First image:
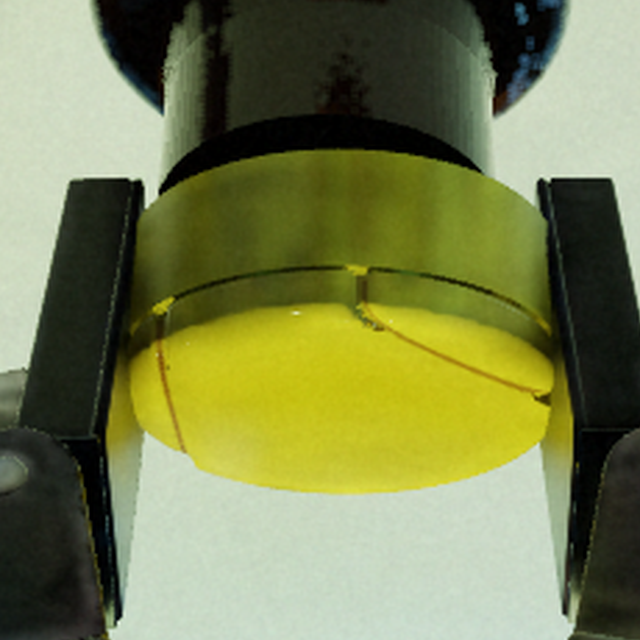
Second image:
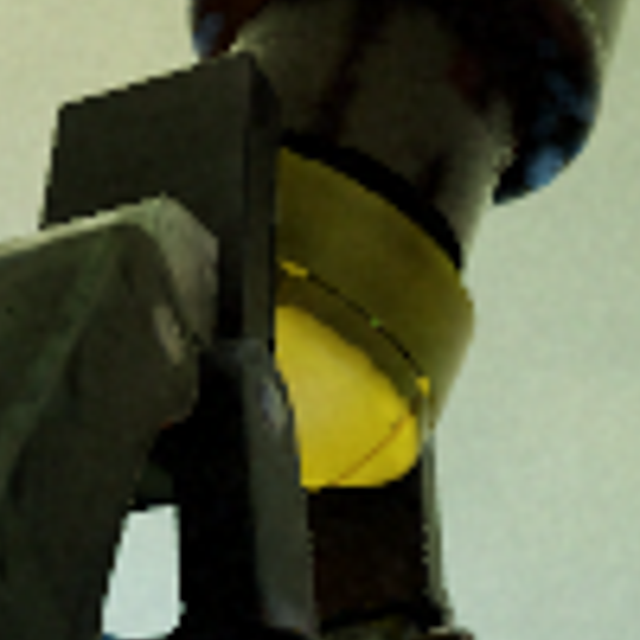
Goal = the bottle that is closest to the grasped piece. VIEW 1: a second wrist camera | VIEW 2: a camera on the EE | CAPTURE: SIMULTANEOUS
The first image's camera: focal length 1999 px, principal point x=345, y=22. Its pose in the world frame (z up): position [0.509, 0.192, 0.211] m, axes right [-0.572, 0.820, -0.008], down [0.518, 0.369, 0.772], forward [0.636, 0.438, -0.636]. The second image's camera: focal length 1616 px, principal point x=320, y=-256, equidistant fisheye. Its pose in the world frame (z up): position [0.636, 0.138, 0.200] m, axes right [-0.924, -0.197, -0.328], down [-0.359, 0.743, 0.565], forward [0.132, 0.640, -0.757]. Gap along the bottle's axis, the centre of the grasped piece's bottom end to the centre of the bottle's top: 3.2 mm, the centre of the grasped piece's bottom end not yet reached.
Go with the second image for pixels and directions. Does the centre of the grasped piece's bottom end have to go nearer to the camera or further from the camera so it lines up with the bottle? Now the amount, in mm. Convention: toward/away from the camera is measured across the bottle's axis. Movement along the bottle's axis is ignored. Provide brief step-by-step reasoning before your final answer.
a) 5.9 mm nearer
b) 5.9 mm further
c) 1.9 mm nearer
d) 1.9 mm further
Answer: The second image: leading end at x=300, y=264, bottle at x=315, y=232
The first image: leading end at x=342, y=252, bottle at x=326, y=216
Let g be the gap along the axis, d the offset away from the second image's camera, and s the offset to the right in the second image
s ≈ -0.1 mm
In the second image it looks 3.7 mm out along the axis: 0.83 g + 0.55 d = 3.7
In the first image it looks 1.5 mm across the axis (right is positive): 0.81 d + 0.58 s = 1.5
Solving: g = 3.2 mm, d = 1.9 mm
So: c

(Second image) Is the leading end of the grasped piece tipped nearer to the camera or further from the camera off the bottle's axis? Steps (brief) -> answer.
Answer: Leading end at x=300, y=264
10 mm back along its center line: x=257, y=338
If it were straight, that would be at x=266, y=339
The difference has a component of 3.2 px further from the camera
At about 4.79 px/mm, that's 3.2 / 4.79 = 0.7 mm
Its tail end leans asin(0.7 / 10) = 4° that way, so its leading end points nearer to the camera
So: nearer

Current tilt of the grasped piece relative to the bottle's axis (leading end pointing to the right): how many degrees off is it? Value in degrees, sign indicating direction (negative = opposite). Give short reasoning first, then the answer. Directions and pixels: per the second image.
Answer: Leading end at x=300, y=264
10 mm back along its center line: x=257, y=338
If it were straight, that would be at x=266, y=339
The difference has a component of 8.9 px to the left
At about 9.94 px/mm, that's 8.9 / 9.94 = 0.9 mm
Its tail end leans asin(0.9 / 10) = 5° that way, so its leading end points to the right
So: 5
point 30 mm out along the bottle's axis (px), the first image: x=321, y=511
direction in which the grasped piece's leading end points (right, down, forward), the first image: [0.01, -0.84, 0.55]
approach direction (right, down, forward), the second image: [0.33, -0.57, 0.76]
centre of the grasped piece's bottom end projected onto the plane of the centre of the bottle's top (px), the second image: x=310, y=241
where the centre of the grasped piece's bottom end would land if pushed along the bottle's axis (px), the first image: x=343, y=224

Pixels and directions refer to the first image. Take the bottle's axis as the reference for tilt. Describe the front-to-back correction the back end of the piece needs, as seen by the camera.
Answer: Leaning toward the camera

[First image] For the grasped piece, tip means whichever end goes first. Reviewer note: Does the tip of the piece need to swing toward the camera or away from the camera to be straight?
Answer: The tip needs to swing 6° away from the camera.
